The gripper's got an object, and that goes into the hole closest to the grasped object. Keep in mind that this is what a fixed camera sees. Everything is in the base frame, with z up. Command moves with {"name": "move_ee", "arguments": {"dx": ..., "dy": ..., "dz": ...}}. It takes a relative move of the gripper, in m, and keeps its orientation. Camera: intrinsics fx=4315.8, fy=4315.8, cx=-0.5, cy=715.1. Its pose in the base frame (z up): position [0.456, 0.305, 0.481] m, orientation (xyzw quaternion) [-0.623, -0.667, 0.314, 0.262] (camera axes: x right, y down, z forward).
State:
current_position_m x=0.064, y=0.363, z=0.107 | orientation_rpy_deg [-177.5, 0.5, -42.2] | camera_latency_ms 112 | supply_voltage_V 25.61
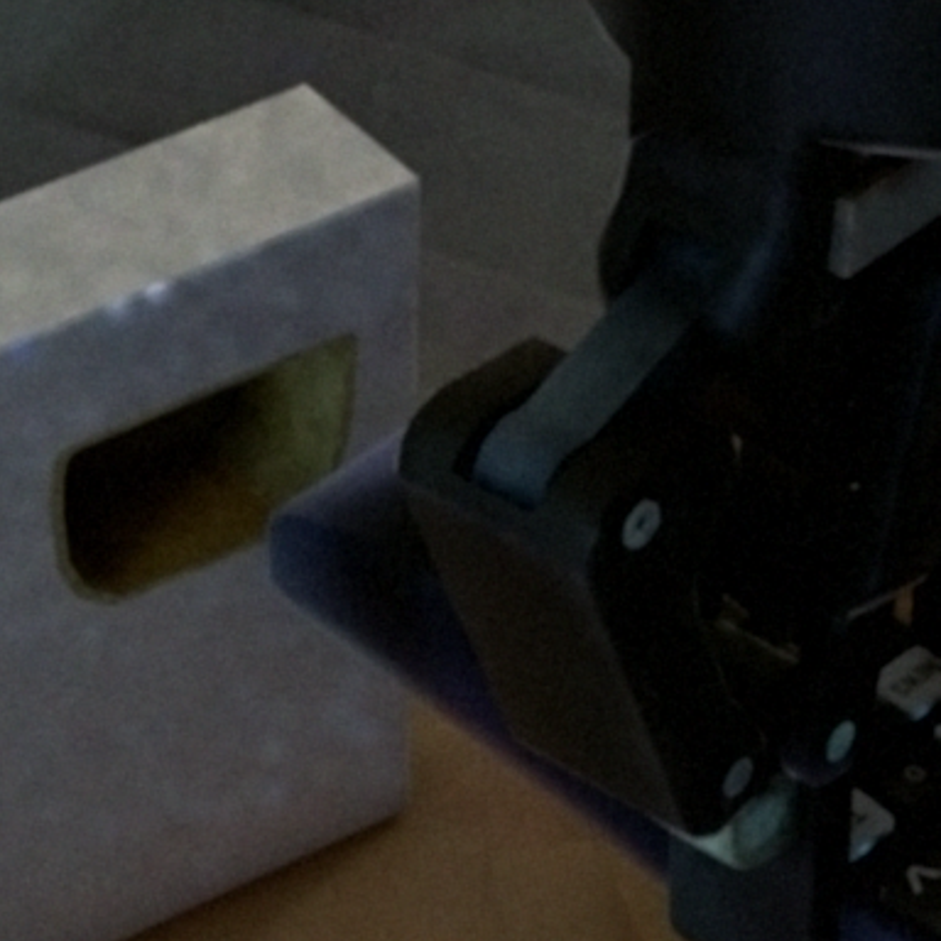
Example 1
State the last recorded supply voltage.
25.61 V

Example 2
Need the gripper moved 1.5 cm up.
{"name": "move_ee", "arguments": {"dx": 0.000, "dy": 0.000, "dz": 0.015}}

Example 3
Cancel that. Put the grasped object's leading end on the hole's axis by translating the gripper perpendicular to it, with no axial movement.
{"name": "move_ee", "arguments": {"dx": 0.009, "dy": -0.013, "dz": -0.005}}
